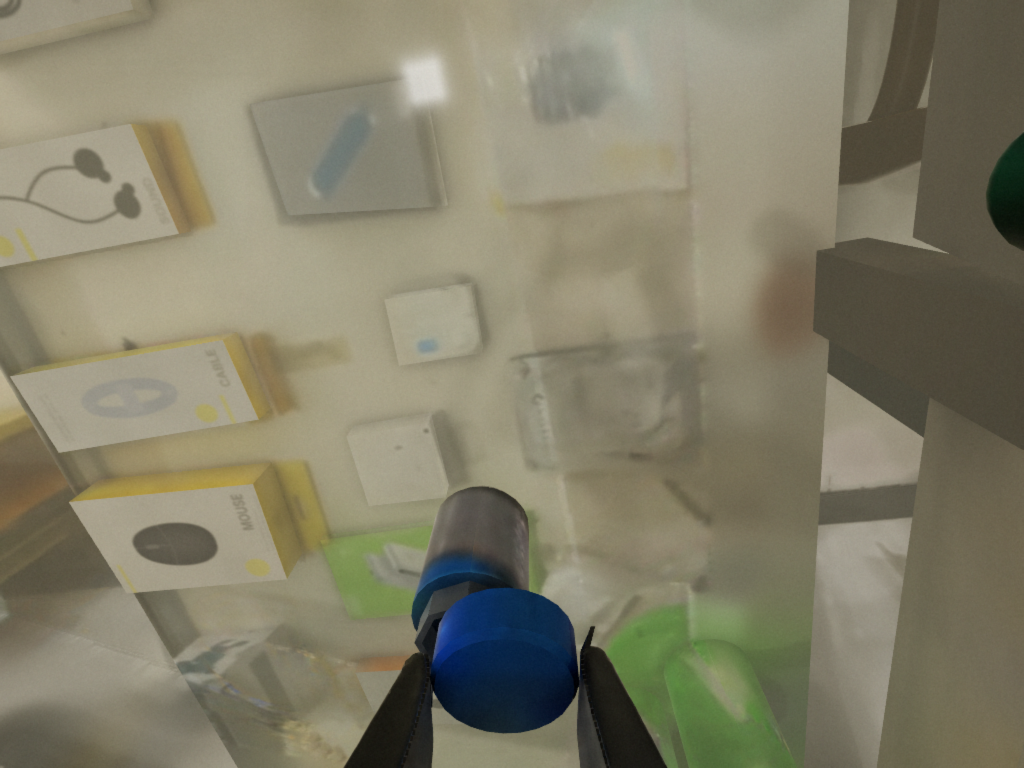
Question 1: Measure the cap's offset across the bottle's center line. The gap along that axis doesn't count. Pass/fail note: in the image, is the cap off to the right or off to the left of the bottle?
Off to the right
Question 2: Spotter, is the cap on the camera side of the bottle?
Yes
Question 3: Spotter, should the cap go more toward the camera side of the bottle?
No
